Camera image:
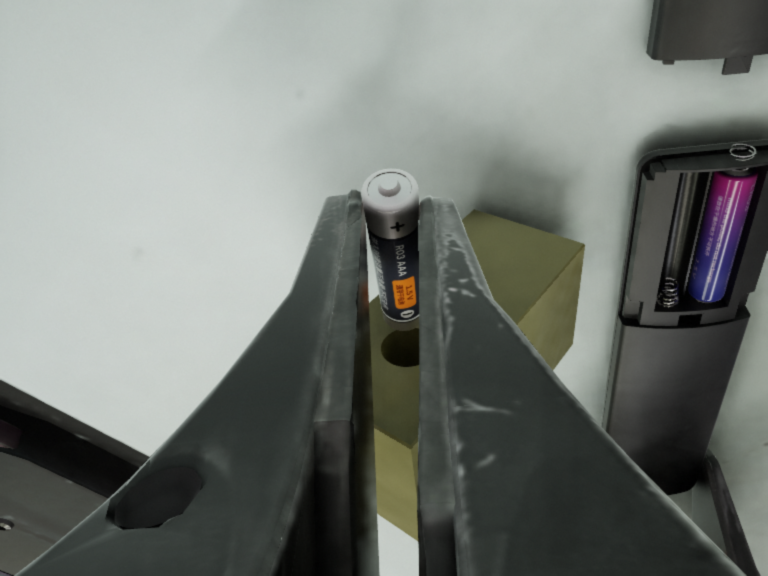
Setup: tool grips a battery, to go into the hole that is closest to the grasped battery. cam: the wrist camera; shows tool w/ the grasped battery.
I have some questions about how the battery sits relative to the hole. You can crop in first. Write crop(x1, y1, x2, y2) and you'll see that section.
crop(260, 150, 510, 400)
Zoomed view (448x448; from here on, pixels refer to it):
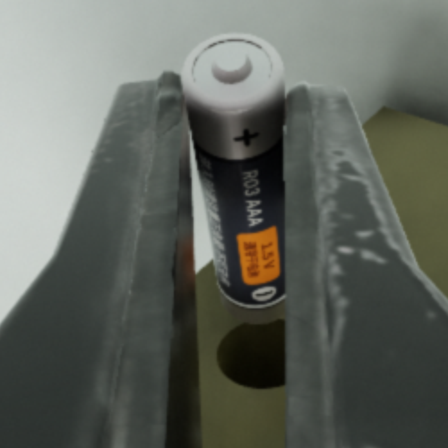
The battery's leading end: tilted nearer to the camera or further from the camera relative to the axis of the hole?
Further
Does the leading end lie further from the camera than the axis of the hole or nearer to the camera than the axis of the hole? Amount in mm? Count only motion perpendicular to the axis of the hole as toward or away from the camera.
Further, 5.7 mm
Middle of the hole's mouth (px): (265, 352)
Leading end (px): (258, 292)
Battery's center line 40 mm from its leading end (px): (234, 86)
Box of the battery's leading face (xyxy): [220, 259, 298, 326]
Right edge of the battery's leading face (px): (297, 287)
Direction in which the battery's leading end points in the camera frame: [0.09, 0.54, 0.83]
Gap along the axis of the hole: 5.3 mm
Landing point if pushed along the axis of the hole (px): (262, 322)
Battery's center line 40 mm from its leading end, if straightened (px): (227, 14)
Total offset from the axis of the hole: 5.7 mm
